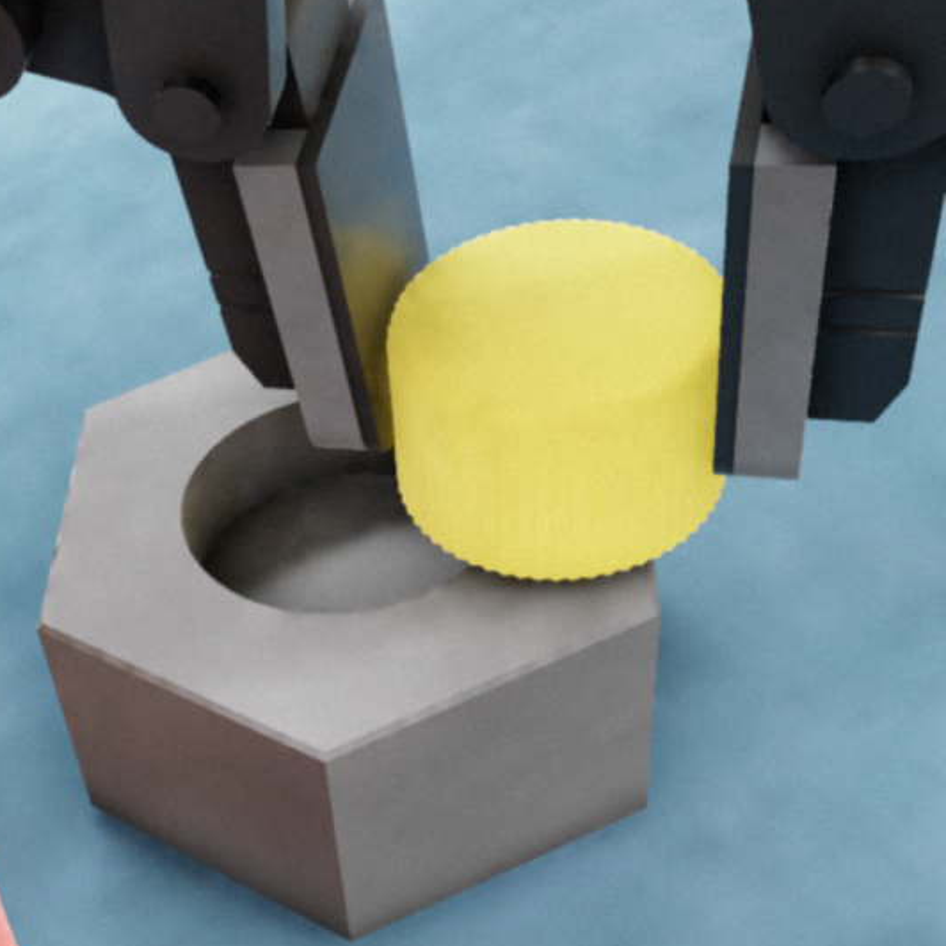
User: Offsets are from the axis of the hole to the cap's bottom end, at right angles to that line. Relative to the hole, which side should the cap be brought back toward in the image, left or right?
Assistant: Left
